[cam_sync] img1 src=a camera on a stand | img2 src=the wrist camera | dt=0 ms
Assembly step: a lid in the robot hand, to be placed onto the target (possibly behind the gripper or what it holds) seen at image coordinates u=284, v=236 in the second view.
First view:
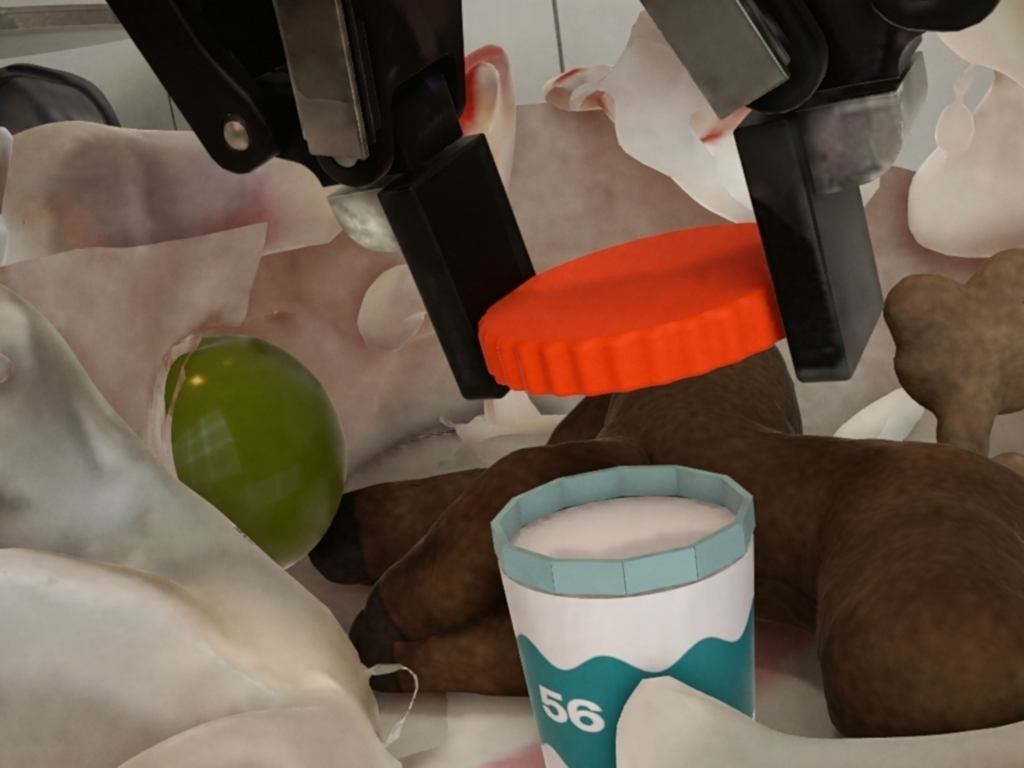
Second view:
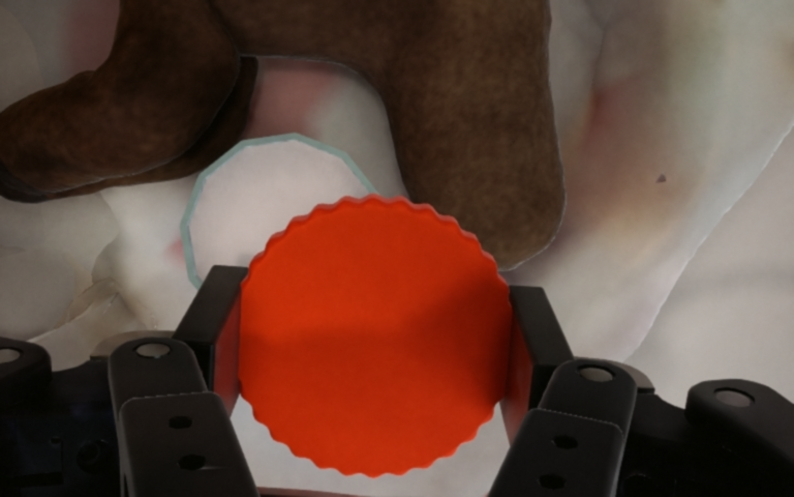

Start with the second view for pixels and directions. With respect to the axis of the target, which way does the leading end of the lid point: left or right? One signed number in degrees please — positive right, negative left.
5

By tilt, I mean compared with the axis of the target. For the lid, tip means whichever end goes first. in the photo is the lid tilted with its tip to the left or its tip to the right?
right

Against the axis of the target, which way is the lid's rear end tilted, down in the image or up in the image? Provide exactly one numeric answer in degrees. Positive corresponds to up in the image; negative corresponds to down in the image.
-7

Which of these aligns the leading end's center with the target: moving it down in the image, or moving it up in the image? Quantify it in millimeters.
Up, 15.8 mm

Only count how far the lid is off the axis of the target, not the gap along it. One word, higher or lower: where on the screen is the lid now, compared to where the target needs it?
lower
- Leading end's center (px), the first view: (656, 326)
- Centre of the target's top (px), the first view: (620, 509)
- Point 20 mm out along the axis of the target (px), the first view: (606, 400)
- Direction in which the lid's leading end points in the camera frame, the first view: [0.27, 0.91, 0.31]
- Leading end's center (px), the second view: (373, 331)
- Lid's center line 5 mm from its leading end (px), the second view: (373, 339)
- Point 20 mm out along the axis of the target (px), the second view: (282, 241)
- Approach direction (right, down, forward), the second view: [-0.10, -0.06, 0.99]
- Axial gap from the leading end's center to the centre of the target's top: 36.6 mm
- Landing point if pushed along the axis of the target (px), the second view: (361, 307)
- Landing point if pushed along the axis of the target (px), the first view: (680, 551)
